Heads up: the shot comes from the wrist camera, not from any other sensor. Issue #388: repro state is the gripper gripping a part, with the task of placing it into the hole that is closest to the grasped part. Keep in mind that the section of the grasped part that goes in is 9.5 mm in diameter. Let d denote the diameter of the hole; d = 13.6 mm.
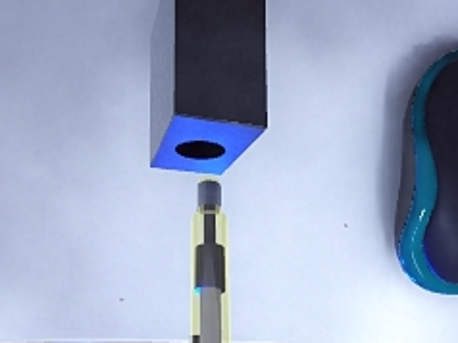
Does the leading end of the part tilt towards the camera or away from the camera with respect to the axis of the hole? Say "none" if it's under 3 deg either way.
away

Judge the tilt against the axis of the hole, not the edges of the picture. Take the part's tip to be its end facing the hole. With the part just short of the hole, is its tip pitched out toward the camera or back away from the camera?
Back away from the camera
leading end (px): (209, 182)
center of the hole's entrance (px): (200, 150)
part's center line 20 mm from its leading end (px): (209, 249)
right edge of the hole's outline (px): (225, 151)
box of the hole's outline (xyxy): [174, 140, 225, 159]
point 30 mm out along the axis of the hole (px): (200, 261)
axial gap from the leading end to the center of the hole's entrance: 8.4 mm
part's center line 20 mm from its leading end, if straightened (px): (209, 255)
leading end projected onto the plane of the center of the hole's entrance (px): (209, 152)
